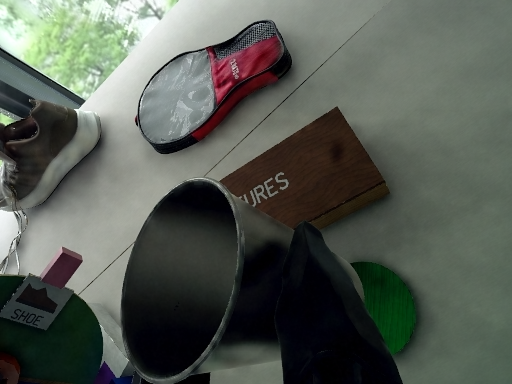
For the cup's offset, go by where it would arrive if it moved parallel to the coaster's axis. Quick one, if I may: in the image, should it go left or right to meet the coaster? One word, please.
left
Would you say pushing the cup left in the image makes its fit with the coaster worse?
No
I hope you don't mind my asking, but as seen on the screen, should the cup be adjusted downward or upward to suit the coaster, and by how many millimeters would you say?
Upward, 4.1 mm
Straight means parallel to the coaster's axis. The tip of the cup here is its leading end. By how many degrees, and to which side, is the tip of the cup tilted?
15° to the right
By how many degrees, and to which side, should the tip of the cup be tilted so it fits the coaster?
15° to the left
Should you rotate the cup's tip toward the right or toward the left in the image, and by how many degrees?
Toward the left, 15°
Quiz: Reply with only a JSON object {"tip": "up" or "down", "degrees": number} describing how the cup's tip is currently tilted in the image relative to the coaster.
{"tip": "down", "degrees": 3}
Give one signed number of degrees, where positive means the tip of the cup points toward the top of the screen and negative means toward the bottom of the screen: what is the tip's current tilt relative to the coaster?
-3
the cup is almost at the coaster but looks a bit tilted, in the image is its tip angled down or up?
its tip is angled down.
